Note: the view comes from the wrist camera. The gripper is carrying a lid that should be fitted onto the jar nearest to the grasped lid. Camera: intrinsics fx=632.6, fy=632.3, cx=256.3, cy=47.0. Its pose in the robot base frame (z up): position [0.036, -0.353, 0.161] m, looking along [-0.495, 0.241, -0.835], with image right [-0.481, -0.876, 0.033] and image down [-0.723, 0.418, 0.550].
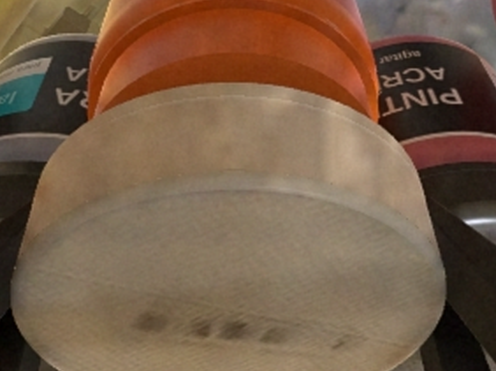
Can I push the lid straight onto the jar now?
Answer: No. Tilt the lid's back end 5° nearer to the camera, pivoting on its leading end. Move the lid 1 mm to the right. Then guide it straight on.

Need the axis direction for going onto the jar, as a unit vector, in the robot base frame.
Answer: [0.00, 0.00, -1.00]

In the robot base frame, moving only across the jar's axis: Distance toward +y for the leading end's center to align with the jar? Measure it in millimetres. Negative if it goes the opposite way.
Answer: 0

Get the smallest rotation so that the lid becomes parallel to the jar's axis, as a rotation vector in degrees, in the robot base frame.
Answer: [3, 4, 0]

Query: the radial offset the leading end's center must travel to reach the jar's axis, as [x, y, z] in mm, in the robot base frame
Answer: [-0.4, -0.5, 0.0]
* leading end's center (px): x=231, y=224
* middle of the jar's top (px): x=234, y=175
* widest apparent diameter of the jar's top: 299 px
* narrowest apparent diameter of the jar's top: 217 px
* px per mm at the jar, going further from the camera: 3.9
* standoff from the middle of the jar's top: 12 mm
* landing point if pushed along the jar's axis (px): x=231, y=174
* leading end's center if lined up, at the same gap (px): x=234, y=225
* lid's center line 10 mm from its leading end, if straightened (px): x=231, y=275
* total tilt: 5°
